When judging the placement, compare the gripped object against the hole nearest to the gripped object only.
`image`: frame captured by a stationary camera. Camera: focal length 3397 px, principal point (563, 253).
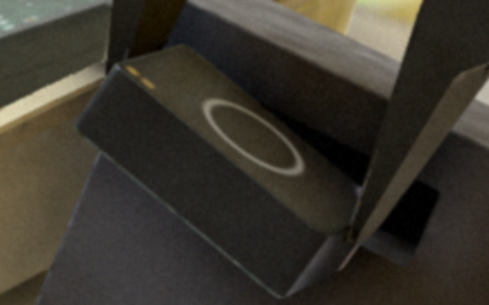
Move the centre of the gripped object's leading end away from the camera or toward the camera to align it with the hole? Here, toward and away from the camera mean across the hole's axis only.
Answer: toward
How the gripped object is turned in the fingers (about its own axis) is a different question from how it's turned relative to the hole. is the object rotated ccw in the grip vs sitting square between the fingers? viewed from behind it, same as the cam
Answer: no
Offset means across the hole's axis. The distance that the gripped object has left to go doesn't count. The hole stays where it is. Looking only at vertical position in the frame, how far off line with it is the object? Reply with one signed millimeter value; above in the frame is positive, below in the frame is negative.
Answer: +3.6 mm
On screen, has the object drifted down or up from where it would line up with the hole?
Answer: Up
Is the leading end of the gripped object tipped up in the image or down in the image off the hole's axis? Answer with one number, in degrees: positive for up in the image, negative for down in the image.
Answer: 2
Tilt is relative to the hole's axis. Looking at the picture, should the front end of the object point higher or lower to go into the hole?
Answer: lower
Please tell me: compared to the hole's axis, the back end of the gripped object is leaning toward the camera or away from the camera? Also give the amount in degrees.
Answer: 4° away
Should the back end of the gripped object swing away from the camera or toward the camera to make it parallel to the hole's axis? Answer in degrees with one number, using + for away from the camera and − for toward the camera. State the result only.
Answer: -4
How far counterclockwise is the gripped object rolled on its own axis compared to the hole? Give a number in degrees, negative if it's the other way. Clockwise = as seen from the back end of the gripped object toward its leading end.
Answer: -13
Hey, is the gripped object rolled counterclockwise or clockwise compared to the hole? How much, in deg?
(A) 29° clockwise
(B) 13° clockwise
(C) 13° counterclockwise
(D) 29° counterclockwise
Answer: B
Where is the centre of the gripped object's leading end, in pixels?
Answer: (264, 155)
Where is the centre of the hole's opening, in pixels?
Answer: (305, 171)
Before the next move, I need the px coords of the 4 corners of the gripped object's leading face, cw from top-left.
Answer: (185, 41), (388, 208), (343, 269), (142, 103)
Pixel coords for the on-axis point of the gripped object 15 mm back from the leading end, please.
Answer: (222, 172)
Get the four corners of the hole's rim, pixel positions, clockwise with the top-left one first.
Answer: (204, 75), (441, 191), (407, 268), (172, 151)
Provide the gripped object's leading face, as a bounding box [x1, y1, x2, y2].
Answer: [142, 41, 388, 269]
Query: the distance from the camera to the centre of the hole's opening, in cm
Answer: 46.4 cm
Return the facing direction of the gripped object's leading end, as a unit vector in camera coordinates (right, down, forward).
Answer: [0.28, -0.17, 0.94]
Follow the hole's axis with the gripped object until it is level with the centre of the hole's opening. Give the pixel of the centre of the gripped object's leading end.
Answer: (275, 152)
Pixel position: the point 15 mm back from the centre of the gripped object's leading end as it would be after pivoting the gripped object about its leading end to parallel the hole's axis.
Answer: (228, 165)
